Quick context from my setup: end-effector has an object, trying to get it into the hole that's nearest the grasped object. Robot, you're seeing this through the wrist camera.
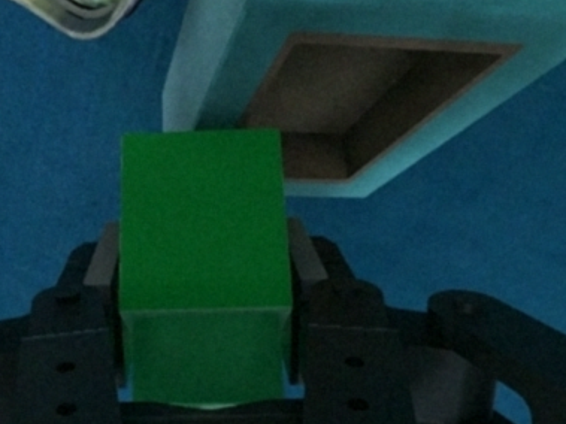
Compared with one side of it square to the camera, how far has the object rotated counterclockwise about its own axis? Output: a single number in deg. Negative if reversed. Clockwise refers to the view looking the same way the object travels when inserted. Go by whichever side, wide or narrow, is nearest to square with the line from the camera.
0
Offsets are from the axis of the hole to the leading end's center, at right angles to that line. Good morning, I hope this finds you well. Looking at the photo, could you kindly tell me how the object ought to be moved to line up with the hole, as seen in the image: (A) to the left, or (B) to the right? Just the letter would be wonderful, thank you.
B
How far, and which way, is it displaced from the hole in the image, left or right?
28 mm left
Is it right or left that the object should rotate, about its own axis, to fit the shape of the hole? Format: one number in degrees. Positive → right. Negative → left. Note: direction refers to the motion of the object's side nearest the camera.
+10
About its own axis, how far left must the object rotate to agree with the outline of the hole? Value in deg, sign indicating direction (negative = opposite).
-10
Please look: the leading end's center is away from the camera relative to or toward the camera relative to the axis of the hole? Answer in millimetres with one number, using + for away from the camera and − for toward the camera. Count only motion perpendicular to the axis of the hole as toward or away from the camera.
+21
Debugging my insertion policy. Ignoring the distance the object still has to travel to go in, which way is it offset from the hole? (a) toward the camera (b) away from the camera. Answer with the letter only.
b
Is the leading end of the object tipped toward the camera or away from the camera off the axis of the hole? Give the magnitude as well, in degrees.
6 deg away
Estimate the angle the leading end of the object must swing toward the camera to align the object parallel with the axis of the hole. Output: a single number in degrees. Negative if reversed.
+6
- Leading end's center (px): [201, 191]
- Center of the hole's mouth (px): [327, 128]
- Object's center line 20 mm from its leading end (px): [203, 273]
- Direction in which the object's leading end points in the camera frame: [-0.01, -0.94, 0.33]
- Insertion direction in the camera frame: [-0.02, -0.97, 0.24]
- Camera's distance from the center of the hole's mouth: 14.2 cm
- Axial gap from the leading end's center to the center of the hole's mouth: 5 mm
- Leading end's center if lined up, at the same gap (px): [329, 153]
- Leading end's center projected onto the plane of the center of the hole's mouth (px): [200, 169]
